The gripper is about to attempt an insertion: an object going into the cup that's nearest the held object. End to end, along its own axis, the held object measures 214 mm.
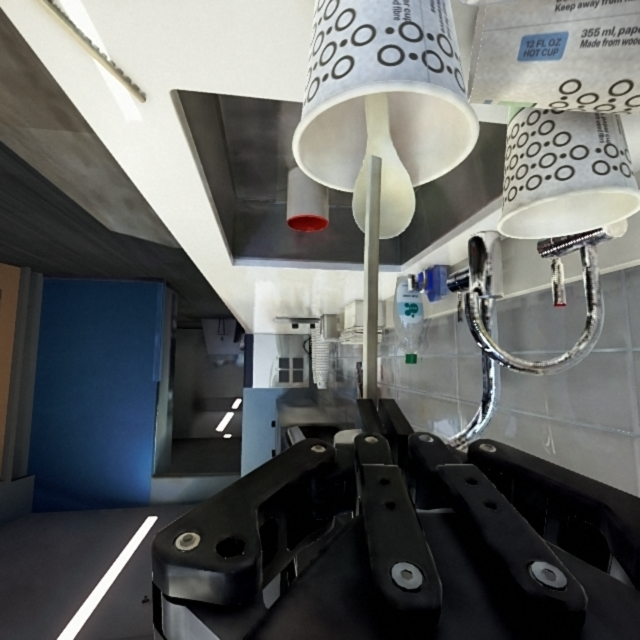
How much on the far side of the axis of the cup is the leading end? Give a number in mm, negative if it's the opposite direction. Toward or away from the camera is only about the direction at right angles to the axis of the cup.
+0.3
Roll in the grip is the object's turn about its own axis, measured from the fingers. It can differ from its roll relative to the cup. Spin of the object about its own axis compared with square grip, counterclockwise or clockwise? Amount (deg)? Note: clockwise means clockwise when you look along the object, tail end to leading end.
Can't tell exactly from this view: somewhere between 52° clockwise and 22° clockwise. I'd look again from closer, or from another side.
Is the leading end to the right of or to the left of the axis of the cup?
left
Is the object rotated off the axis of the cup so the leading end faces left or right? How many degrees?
1° right
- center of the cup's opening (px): (381, 152)
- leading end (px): (374, 157)
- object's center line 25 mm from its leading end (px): (374, 206)
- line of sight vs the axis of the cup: 59°
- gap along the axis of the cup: 2.3 mm
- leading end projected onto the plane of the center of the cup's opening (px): (374, 153)
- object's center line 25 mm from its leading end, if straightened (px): (375, 205)
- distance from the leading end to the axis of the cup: 3.4 mm
